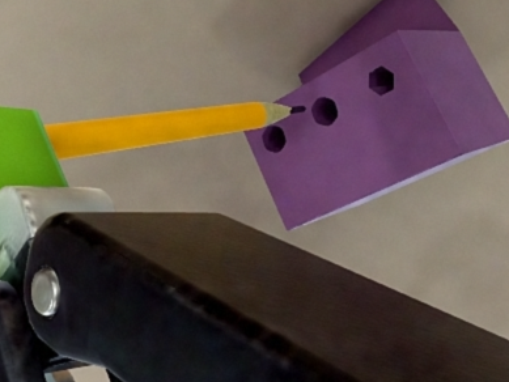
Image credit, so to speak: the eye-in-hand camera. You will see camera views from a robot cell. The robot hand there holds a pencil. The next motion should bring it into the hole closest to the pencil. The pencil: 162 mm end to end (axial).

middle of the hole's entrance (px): (324, 111)
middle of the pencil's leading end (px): (304, 108)
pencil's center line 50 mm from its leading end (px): (203, 122)
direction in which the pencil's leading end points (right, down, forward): [0.67, -0.02, 0.74]
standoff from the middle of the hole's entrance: 2.7 mm
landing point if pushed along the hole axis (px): (309, 107)
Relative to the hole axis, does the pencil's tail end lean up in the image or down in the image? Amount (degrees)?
0°
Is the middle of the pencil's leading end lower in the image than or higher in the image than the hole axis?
higher
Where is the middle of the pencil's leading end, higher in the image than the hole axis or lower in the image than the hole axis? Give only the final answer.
higher
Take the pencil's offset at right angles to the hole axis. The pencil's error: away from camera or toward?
Away from the camera.
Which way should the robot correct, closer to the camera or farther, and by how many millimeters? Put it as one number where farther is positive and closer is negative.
-4.9 mm
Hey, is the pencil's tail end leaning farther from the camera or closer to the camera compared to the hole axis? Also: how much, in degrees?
0°
